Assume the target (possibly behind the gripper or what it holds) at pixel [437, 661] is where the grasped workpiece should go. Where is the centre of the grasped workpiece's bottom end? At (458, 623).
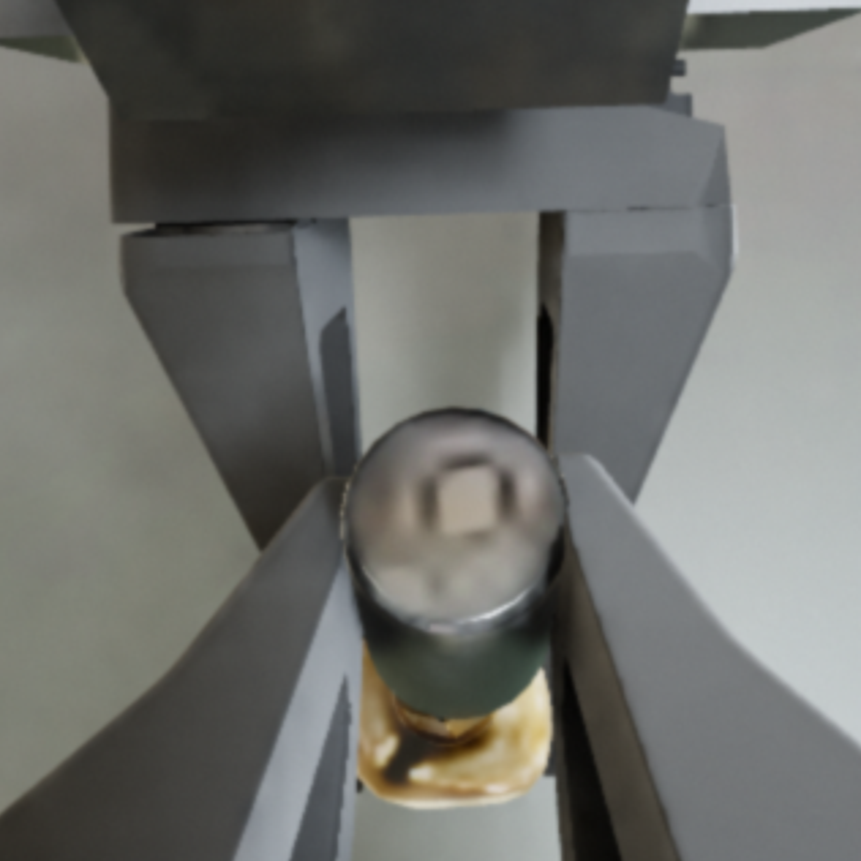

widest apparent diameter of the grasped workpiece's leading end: 193 px
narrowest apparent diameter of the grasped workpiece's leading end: 186 px
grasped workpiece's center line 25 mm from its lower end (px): (456, 532)
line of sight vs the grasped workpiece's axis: 14°
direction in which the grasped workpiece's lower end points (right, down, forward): [-0.02, 0.55, 0.83]
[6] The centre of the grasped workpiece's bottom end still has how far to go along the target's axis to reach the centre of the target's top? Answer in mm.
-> Unclear from nearly end-on: about 23 to 40 mm. A look from the side would help.
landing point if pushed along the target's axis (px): (464, 666)
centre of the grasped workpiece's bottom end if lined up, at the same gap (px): (424, 616)
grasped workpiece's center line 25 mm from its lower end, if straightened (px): (451, 574)
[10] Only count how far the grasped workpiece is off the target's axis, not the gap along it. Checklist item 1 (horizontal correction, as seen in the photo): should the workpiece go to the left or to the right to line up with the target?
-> Left
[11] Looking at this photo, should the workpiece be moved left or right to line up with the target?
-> It should be moved left.
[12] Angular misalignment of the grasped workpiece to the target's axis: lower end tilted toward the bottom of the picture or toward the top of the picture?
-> down
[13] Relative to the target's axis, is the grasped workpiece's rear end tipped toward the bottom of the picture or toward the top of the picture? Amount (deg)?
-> up, 7°
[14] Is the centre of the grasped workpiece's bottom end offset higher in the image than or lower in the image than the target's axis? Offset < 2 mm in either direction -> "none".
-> none
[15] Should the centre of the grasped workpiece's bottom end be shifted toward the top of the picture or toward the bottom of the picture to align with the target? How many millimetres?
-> up, 1 mm
